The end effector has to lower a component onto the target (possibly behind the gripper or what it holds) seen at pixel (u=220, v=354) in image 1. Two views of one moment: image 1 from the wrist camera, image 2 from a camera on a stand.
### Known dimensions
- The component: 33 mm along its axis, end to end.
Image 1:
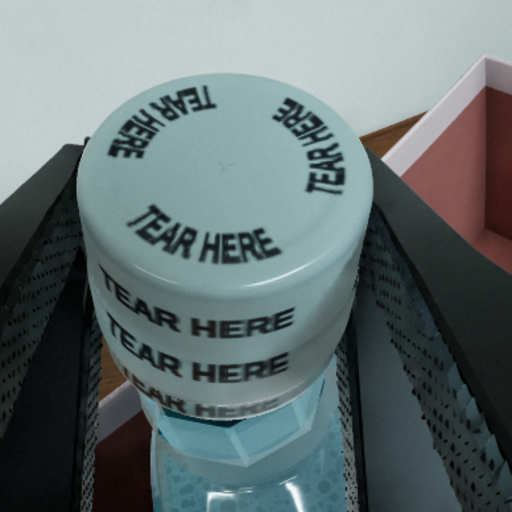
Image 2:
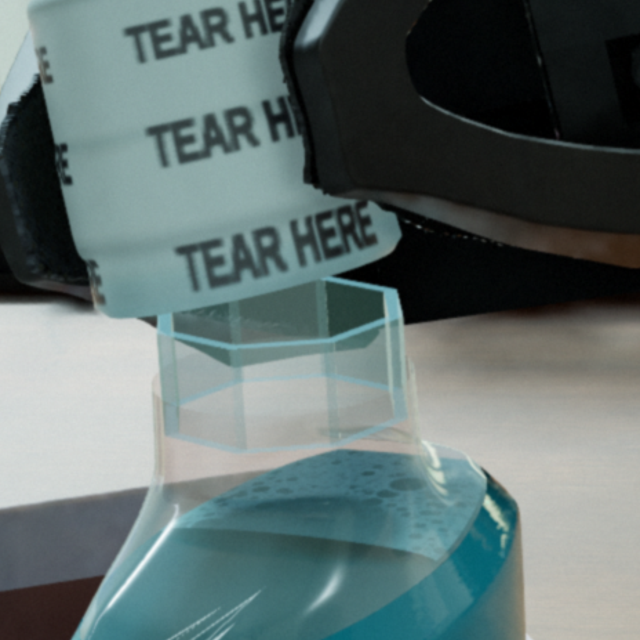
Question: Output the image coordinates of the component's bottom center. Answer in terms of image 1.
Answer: [222, 317]

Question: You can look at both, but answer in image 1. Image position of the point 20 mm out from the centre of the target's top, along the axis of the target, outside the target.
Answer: [183, 271]

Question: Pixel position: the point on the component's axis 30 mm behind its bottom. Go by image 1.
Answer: [224, 180]

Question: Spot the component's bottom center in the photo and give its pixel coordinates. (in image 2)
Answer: [251, 281]

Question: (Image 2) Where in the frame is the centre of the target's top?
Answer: [278, 310]

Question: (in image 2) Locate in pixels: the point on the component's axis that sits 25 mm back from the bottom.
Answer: [193, 37]

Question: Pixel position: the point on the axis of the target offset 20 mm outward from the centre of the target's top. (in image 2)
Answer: [266, 118]

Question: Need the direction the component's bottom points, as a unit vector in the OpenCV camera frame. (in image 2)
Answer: [0.22, 0.97, 0.13]

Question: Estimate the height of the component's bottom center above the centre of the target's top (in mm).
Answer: 4.0 mm

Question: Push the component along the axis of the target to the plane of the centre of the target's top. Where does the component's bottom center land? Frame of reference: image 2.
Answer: [253, 319]

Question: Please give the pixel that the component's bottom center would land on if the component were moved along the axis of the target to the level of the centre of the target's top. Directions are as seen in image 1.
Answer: [228, 332]

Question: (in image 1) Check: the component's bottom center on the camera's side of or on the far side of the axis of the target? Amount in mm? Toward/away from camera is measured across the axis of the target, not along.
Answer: Far side, 2.9 mm

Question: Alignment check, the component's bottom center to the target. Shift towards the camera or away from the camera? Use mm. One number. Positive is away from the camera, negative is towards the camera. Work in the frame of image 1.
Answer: -2.9

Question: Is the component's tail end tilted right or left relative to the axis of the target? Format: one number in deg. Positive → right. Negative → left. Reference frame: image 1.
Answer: 11

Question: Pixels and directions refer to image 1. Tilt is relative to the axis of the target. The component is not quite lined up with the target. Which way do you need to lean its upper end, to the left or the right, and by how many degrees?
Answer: To the left, 11°

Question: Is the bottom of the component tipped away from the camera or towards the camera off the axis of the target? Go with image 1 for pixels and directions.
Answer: Away
